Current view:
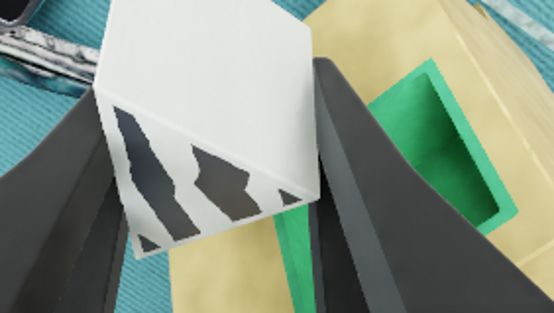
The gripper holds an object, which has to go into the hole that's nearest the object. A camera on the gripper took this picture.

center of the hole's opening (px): x=372, y=195
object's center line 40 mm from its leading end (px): x=29, y=45
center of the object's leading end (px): x=225, y=143

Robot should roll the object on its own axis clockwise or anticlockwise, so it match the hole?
anticlockwise

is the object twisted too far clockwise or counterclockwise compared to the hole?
clockwise
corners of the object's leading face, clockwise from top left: x=157, y=104, x=312, y=27, x=323, y=200, x=136, y=261

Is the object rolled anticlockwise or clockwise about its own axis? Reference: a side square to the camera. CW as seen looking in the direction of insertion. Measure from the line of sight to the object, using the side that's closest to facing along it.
anticlockwise
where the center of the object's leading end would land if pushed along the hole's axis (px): x=333, y=198

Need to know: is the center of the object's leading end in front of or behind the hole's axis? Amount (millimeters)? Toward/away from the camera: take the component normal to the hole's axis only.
behind, 8 mm

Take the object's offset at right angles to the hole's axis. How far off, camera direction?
8 mm too far from the camera.
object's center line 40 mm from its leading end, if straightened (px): x=29, y=44

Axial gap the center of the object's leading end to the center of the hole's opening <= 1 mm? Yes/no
no
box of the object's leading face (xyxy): [136, 27, 323, 261]
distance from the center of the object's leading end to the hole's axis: 9 mm
